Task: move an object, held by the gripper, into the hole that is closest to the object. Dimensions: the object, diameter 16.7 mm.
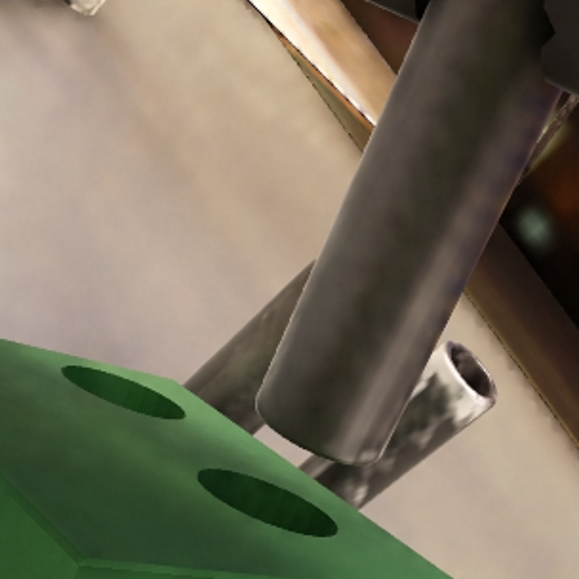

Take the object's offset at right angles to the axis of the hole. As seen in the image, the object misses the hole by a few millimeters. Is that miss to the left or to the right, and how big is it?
To the right, 2 mm
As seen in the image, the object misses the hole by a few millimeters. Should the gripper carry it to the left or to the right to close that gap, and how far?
To the left, 2 mm
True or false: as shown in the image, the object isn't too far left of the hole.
True
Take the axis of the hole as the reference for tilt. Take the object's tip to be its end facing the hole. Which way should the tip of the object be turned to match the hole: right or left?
Right
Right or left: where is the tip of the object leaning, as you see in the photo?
left
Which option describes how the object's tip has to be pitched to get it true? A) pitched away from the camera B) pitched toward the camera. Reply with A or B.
B
